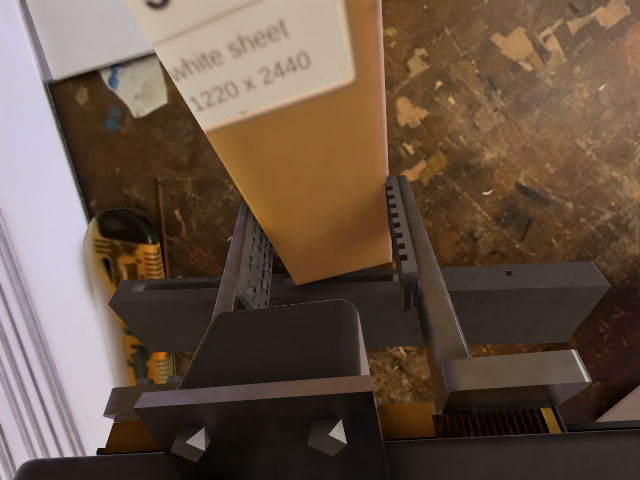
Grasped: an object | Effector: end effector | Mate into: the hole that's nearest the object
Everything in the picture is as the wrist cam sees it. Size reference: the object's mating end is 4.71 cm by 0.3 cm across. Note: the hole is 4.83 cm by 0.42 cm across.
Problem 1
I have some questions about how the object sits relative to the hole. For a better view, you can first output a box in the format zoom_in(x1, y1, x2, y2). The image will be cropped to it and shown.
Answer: zoom_in(110, 0, 500, 390)
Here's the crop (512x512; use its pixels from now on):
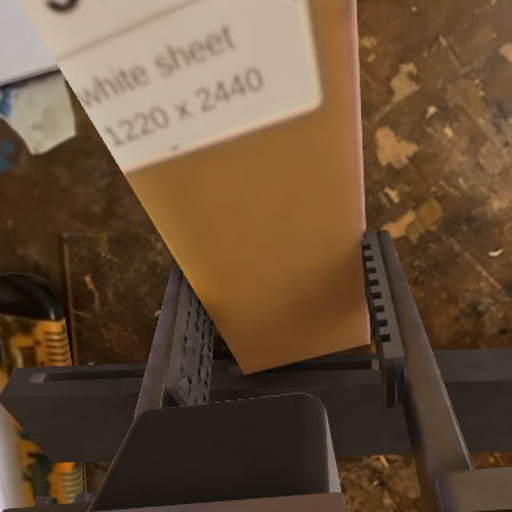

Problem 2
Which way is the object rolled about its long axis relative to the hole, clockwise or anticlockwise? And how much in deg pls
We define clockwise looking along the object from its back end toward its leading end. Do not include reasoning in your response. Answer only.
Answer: Anticlockwise, 9.0 degrees

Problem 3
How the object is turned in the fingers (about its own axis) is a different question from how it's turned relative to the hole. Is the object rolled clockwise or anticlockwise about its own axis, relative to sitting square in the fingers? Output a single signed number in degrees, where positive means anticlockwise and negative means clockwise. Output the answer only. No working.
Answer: +7.9

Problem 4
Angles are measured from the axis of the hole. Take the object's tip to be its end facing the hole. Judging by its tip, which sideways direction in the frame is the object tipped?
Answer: Right

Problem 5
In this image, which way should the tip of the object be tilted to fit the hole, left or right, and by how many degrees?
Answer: Left, 6.7 degrees

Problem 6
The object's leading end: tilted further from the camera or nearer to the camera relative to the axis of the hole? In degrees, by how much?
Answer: Further, 12.8 degrees
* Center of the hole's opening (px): [307, 367]
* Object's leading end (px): [306, 356]
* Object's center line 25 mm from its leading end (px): [295, 320]
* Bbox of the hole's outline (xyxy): [242, 360, 373, 374]
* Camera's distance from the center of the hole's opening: 16.7 cm
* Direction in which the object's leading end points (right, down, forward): [0.20, 0.55, 0.81]
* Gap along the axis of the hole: 6 mm
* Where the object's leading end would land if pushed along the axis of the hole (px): [307, 367]
